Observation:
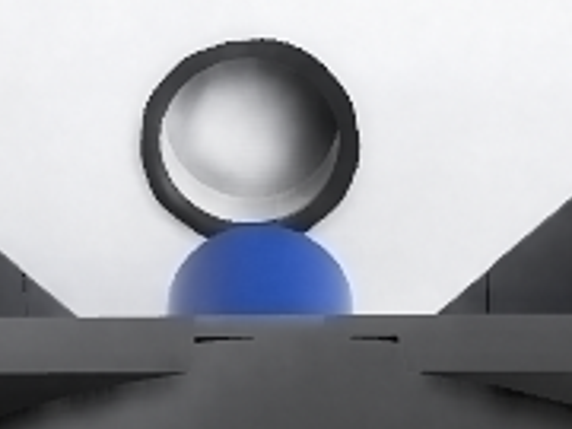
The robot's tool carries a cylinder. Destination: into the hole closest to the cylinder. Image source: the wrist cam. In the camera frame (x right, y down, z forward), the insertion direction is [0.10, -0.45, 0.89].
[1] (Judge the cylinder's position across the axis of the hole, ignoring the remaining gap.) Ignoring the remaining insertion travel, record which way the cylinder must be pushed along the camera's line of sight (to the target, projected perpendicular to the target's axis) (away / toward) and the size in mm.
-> Toward, 5 mm
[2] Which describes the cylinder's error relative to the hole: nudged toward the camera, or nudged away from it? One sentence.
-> It's nudged away from the camera.
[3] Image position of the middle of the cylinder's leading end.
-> [259, 308]
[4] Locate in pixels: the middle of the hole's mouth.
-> [249, 143]
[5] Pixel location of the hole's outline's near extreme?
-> [254, 57]
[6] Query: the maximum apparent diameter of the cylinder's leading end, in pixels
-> 187
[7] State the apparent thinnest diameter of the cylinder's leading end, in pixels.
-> 168
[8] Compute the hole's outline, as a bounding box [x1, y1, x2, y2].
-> [159, 58, 338, 226]
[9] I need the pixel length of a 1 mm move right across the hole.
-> 10.5
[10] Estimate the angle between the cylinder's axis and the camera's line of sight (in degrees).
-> 25
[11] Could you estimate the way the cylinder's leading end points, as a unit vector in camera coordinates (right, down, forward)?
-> [0.08, -0.45, 0.89]
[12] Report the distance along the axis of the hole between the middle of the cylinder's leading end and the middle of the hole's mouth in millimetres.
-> 26 mm
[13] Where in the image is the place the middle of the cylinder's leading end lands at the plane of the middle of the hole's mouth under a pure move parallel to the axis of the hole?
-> [265, 195]
